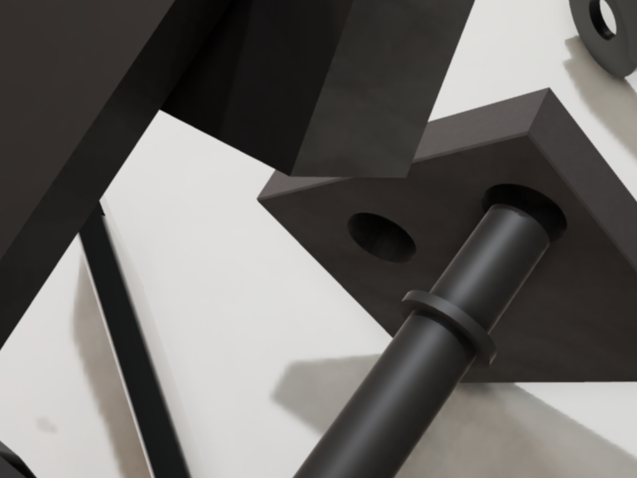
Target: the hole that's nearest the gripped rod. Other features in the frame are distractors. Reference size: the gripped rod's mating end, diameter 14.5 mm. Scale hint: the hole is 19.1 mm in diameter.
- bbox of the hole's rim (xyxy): [481, 183, 567, 243]
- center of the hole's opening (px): (523, 214)
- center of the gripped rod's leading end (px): (519, 227)
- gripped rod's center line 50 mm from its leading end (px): (386, 416)
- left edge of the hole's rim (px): (482, 195)
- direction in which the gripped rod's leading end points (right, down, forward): [0.59, -0.72, 0.36]

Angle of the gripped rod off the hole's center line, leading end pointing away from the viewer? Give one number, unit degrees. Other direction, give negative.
-8
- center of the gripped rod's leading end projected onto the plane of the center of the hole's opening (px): (525, 212)
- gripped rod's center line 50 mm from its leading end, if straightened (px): (427, 426)

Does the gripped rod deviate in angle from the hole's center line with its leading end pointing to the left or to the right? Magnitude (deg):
right, 9°

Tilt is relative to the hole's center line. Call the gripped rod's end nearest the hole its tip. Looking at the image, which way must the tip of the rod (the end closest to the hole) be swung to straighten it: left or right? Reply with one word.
left
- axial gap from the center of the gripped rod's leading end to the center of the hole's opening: 4.2 mm

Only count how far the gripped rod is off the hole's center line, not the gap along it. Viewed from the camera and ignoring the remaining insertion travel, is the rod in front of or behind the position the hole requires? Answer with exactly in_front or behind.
in_front

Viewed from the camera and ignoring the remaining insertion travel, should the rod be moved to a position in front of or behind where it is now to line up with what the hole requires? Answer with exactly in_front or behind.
behind
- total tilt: 12°
